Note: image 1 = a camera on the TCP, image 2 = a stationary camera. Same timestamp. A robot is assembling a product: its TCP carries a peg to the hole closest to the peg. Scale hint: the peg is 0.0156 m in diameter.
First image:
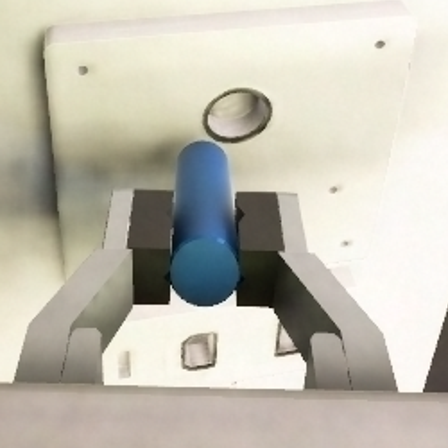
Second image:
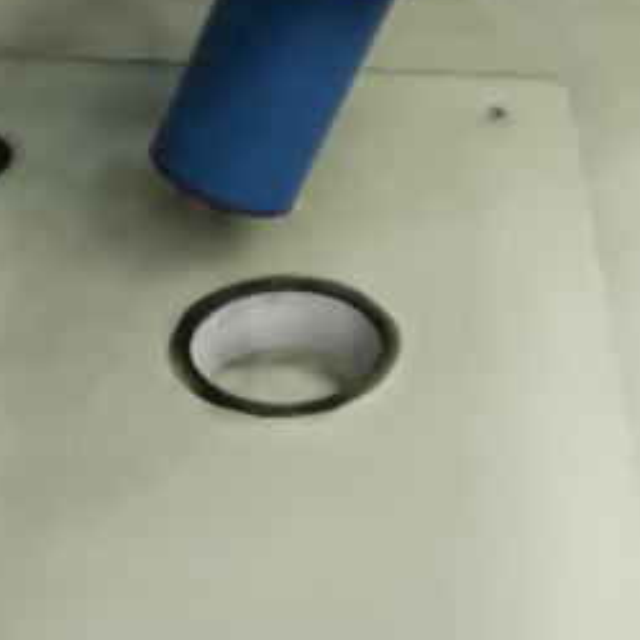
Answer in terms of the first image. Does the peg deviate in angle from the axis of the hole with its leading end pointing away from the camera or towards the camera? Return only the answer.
Away
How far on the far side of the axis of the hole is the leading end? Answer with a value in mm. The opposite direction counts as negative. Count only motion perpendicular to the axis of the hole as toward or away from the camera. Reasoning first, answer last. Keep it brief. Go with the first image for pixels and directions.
The first image: leading end at (202, 166), hole at (237, 116)
The second image: leading end at (220, 178), hole at (286, 341)
Let g be the gap along the axis, d the offset away from the first image's camera, and s the offset to the right in the first image
s ≈ -13.9 mm
In the first image it looks 10.3 mm out along the axis: 0.72 g + 0.7 d + 0.03 s = 10.3
In the second image it looks -6.5 mm across the axis (right is positive): -0.98 d + 0.17 s = -6.5
Solving: g = 10.8 mm, d = 4.2 mm
So: 4.2
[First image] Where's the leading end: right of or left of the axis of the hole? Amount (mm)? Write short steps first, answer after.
Leading end at (202, 166), hole at (237, 116)
Gap along the axis ≈ 11.0 mm
Pushed straight in, it lands at (196, 137)
Its miss has a component of 44.7 px left
Scale that way ≈ 3.22 px/mm
Offset = 44.7 / 3.22 = 13.9 mm
So: Left, 13.9 mm
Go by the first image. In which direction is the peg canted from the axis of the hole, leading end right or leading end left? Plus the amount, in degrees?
Right, 4°
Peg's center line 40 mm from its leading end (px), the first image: (204, 246)
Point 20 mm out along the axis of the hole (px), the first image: (252, 168)
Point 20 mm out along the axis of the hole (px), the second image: (286, 173)
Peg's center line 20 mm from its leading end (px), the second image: (301, 8)
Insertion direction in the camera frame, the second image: [-0.11, 0.84, 0.54]
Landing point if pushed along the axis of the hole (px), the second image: (223, 265)
